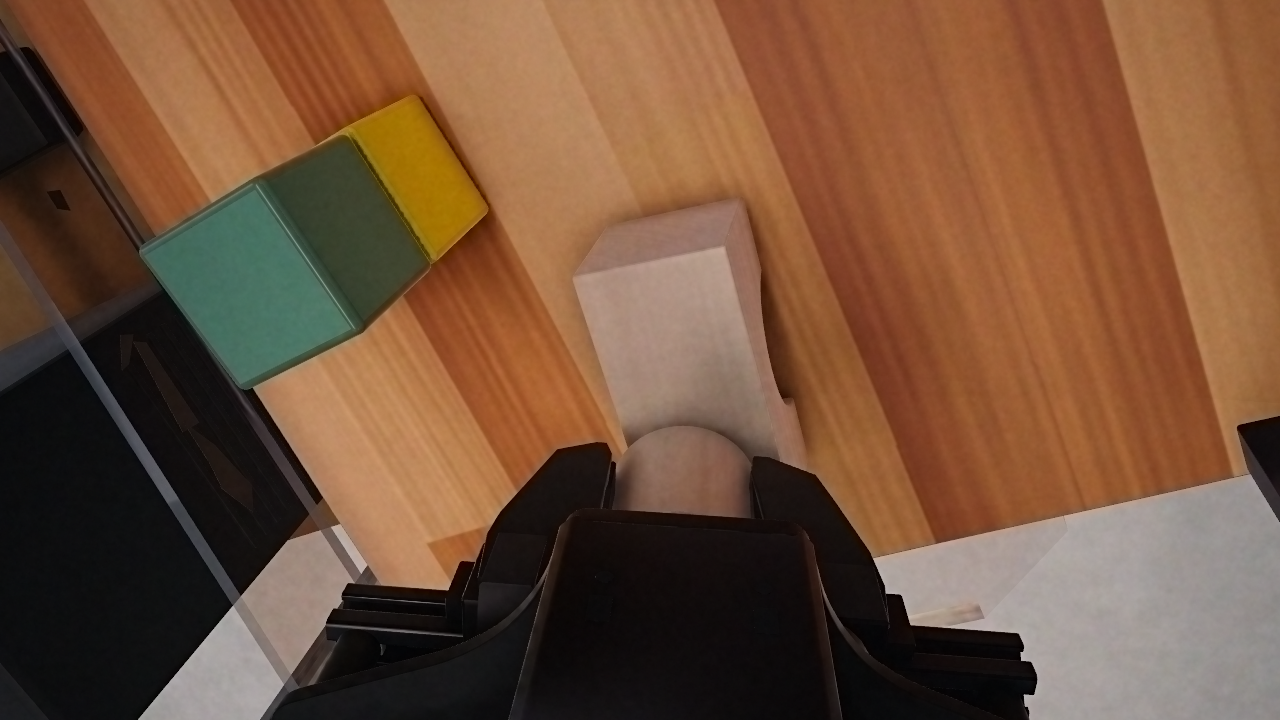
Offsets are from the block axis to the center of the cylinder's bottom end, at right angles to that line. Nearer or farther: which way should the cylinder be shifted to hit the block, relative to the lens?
Nearer

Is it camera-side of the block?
No.

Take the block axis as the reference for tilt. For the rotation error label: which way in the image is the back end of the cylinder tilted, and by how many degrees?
Right, 7°

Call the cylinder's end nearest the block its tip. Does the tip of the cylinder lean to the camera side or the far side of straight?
It leans to the far side, by 5°.

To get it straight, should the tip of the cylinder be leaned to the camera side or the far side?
Lean it 5° to the camera side.
